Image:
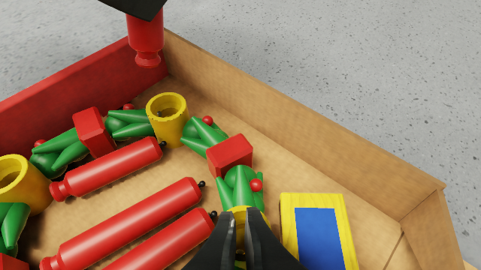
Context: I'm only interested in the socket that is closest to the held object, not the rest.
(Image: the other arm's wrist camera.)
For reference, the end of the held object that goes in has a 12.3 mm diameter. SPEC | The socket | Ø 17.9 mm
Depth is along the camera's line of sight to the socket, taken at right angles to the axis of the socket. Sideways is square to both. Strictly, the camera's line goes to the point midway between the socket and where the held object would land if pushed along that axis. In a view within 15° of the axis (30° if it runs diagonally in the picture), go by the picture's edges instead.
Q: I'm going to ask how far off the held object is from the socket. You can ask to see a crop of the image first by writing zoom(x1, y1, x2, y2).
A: zoom(90, 0, 230, 140)
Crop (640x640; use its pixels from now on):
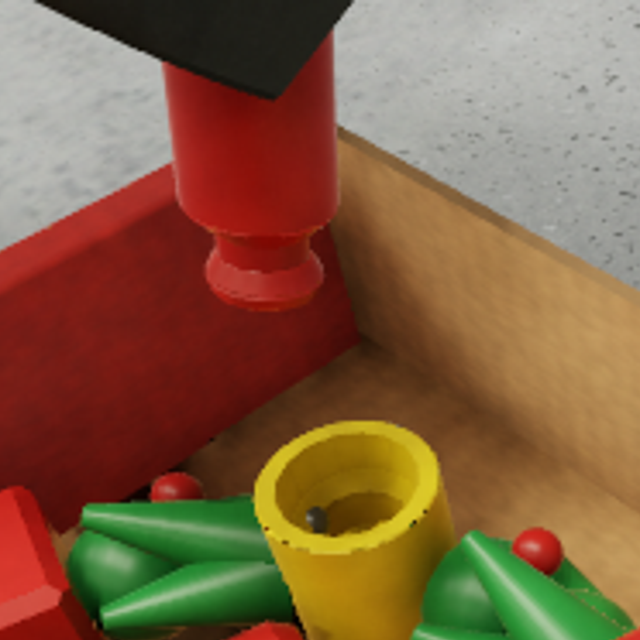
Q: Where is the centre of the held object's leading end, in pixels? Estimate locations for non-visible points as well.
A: [266, 287]
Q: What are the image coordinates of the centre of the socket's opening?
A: [347, 482]
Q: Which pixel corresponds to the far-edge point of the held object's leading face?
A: [256, 260]
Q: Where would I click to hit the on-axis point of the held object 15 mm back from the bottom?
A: [256, 154]
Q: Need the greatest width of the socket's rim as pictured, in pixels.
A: 147 px
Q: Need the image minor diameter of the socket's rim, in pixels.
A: 100 px
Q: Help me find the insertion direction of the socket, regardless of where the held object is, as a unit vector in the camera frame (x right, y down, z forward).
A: [0.02, 0.61, 0.79]
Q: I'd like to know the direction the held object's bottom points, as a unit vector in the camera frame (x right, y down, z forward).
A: [-0.15, 0.73, 0.66]
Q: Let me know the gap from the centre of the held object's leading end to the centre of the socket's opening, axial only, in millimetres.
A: 32.2 mm
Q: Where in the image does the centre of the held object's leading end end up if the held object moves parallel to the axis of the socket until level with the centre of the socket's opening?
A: [335, 489]
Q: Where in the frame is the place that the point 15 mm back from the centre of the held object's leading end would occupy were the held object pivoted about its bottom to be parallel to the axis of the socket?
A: [225, 165]
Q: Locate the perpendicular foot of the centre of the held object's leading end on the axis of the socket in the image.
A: [280, 280]
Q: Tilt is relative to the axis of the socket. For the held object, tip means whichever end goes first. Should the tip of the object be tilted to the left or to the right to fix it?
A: The tip should be tilted to the right.
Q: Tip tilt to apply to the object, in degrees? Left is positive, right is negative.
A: -12.7°
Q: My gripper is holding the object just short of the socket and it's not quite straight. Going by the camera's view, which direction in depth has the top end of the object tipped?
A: Away from the camera
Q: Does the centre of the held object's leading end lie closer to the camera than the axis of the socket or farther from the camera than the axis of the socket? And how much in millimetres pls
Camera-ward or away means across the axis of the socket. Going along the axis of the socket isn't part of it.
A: closer, 0.5 mm
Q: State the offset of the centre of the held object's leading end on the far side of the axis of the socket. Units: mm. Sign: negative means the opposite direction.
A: -0.5
